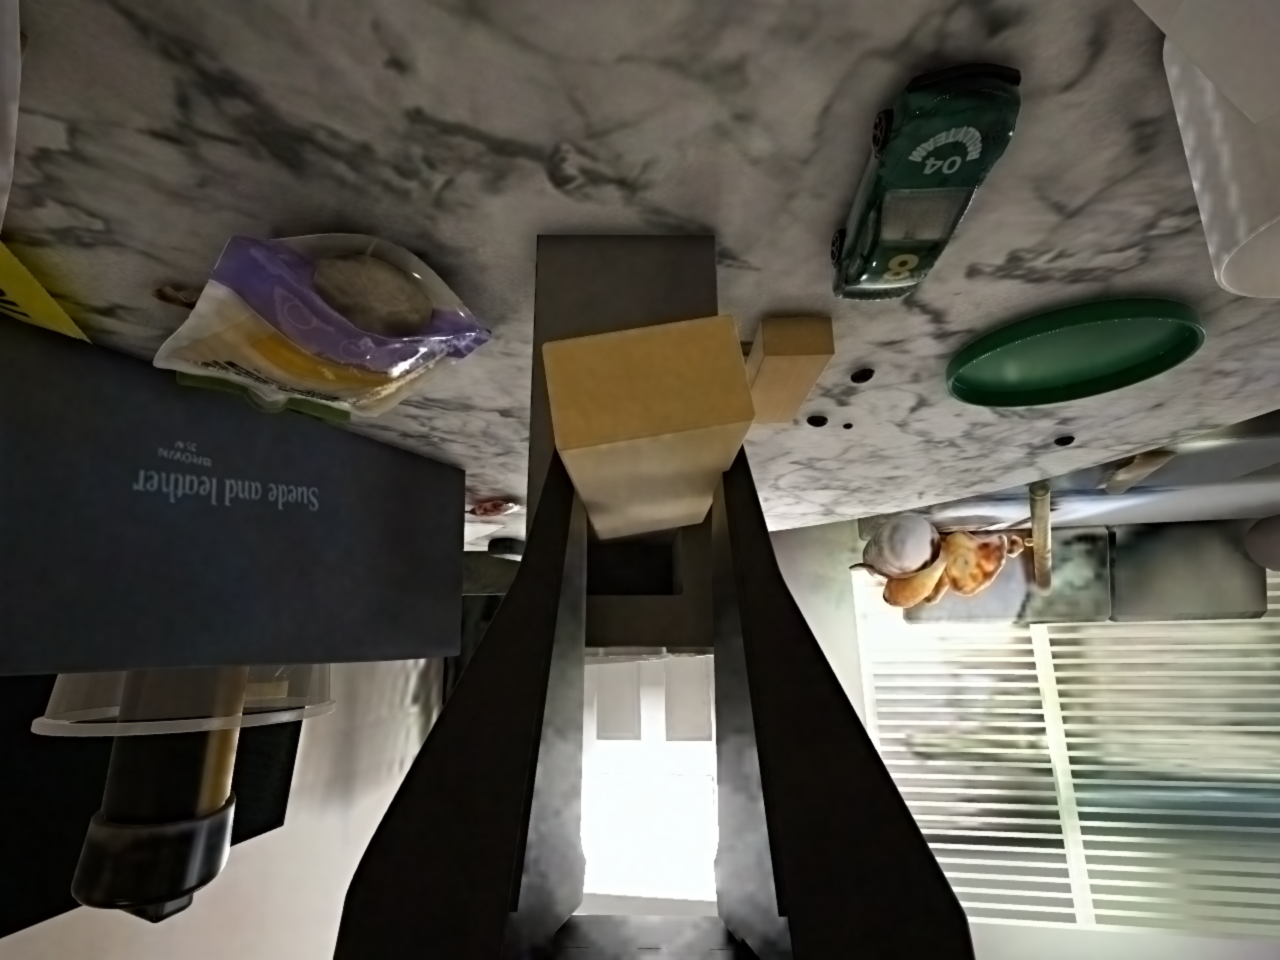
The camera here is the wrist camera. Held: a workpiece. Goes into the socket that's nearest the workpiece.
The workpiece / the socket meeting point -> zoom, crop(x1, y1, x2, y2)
crop(510, 280, 880, 650)
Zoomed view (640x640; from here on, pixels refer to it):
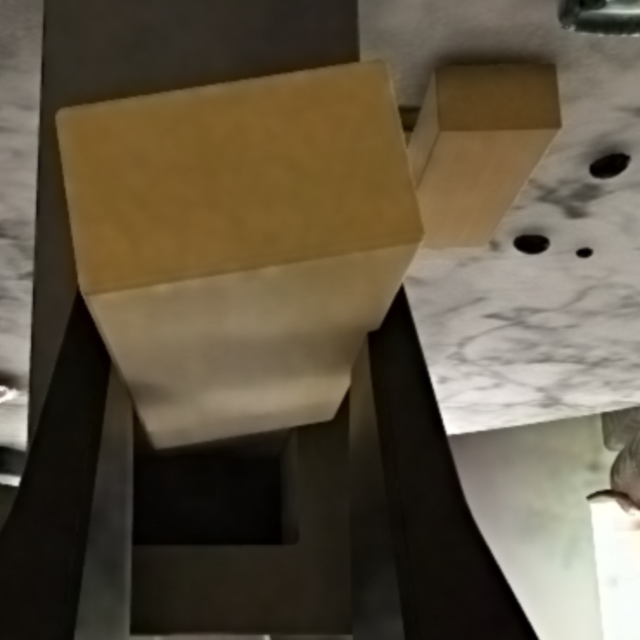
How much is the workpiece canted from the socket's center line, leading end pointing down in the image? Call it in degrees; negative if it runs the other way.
0
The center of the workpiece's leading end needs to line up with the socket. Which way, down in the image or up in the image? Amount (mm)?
Down, 12.4 mm
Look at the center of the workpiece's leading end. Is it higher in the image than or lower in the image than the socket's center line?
Higher
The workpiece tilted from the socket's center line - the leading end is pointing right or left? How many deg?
Right, 1 deg
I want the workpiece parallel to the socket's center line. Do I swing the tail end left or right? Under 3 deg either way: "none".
none
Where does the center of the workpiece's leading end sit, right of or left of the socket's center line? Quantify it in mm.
Right, 4.9 mm
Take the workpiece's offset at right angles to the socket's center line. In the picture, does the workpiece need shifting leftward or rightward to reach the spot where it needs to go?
It needs shifting leftward.
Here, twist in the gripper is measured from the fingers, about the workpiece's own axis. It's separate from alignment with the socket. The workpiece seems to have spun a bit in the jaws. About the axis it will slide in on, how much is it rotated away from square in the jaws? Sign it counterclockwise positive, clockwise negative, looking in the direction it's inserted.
10°
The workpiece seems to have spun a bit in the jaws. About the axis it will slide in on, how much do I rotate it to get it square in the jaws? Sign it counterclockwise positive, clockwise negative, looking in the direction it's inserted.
-10°
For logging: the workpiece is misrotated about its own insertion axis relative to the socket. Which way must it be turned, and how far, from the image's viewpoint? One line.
clockwise 9 degrees
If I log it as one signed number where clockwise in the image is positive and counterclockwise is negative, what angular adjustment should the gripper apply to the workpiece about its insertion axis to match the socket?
9°
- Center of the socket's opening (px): (199, 481)
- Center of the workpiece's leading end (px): (234, 383)
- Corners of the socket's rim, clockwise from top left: (102, 420), (296, 420), (299, 544), (99, 545)
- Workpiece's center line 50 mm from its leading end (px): (236, 273)
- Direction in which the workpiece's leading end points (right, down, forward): [0.01, 0.24, 0.97]
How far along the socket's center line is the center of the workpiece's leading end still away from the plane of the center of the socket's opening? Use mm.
Hard to tell when looking along the axis: roughly 0 to 17 mm. A look from the side would settle it.
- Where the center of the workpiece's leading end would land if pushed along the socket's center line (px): (233, 397)
